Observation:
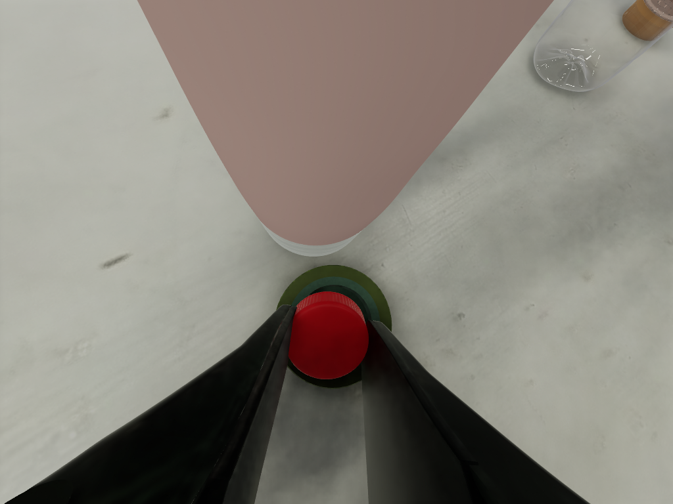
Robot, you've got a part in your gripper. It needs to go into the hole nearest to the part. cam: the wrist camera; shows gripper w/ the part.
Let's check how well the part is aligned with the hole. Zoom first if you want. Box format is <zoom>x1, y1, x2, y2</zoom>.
<zoom>240, 260, 410, 430</zoom>
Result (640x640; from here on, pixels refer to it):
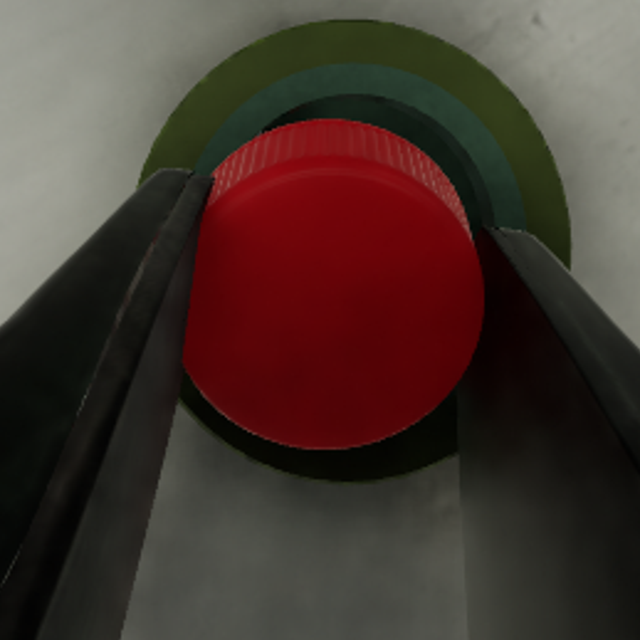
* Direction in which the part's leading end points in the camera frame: [-0.04, -0.15, 0.99]
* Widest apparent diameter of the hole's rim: 300 px
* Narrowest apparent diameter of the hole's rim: 285 px
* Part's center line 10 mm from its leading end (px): [328, 304]

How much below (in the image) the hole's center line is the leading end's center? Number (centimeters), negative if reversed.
0.17
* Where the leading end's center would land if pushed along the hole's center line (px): [321, 252]
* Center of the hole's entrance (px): [356, 237]
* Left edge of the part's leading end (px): [182, 253]
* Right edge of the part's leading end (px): [470, 260]
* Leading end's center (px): [327, 257]
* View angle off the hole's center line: 6 degrees

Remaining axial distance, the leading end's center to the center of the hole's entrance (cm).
Can't tell exactly from nearly end-on: probably 0.00 to 1.20 cm. A look from the side would help.
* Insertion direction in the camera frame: [-0.11, 0.25, 0.96]

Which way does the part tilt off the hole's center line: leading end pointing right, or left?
Right

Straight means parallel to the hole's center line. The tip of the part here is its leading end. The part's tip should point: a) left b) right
a

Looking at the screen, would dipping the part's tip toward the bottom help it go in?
Yes

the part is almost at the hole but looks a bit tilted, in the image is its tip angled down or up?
its tip is angled up.
